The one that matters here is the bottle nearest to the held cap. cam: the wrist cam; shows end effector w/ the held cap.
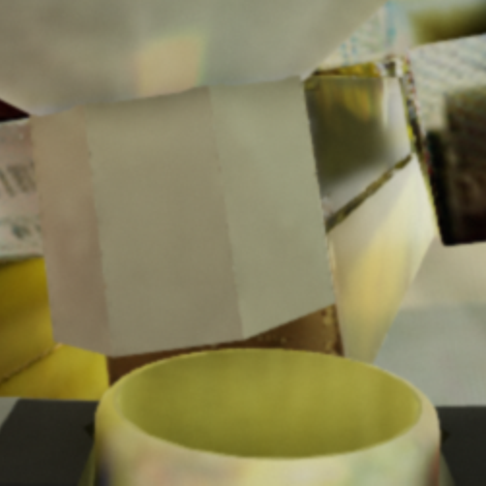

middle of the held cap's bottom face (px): (267, 393)
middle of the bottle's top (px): (201, 307)
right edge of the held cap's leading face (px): (432, 393)
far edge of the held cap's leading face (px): (256, 344)
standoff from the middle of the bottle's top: 9.8 mm
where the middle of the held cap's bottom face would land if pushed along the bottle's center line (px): (253, 293)
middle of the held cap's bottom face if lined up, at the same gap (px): (215, 411)
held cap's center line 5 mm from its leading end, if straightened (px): (274, 445)
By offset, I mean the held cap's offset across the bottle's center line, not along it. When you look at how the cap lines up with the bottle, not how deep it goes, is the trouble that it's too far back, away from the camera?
Yes
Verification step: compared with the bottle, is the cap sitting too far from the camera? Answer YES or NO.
YES
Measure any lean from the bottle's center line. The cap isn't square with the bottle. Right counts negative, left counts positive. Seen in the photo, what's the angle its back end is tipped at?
10°
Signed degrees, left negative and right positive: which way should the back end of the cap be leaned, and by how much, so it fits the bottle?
+10°
